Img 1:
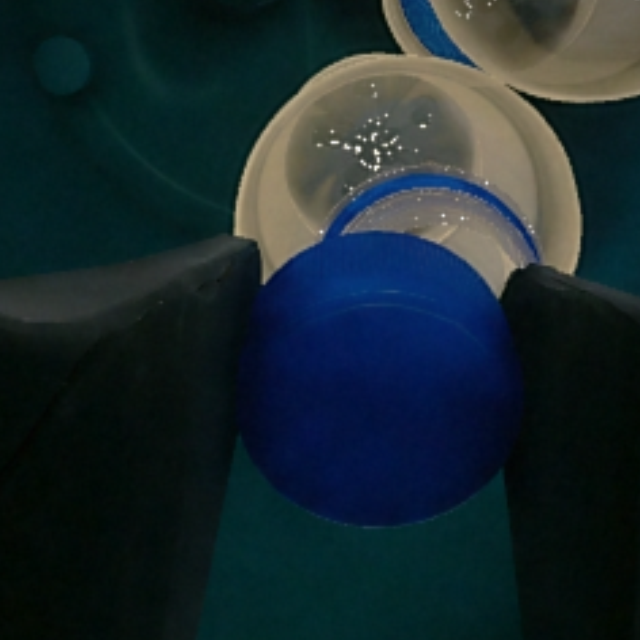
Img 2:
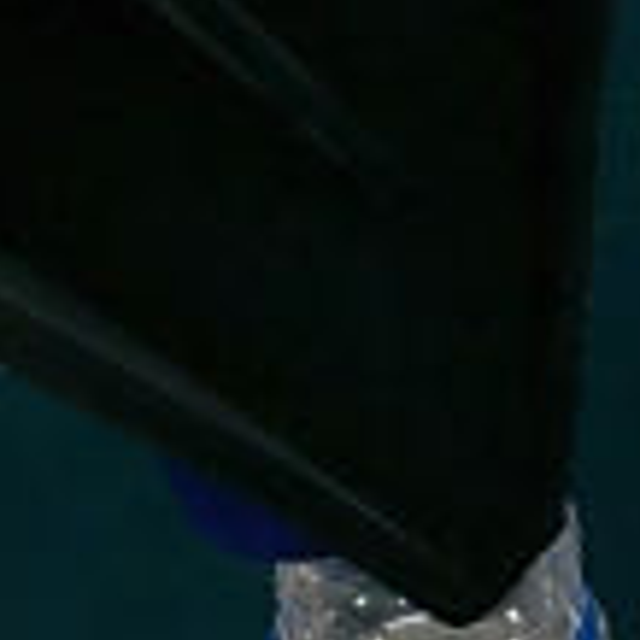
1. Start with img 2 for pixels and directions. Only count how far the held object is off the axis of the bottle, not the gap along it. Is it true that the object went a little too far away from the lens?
Yes

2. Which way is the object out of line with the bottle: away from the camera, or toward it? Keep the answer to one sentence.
It is out of line away from the camera.

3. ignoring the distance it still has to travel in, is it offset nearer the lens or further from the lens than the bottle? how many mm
further from the lens, 5.4 mm

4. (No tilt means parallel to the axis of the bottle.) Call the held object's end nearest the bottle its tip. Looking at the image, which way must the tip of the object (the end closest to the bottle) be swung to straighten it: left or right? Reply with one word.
left

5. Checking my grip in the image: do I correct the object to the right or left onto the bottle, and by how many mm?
Right, 6.2 mm

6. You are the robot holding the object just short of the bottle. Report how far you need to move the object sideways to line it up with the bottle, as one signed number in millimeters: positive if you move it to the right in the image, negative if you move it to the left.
+6.2 mm

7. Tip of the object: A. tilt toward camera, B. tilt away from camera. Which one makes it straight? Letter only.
A

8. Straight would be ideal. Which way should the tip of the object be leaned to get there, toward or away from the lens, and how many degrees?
Toward the lens, 5.6°

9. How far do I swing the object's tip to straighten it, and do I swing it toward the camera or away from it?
5.6°, toward the camera
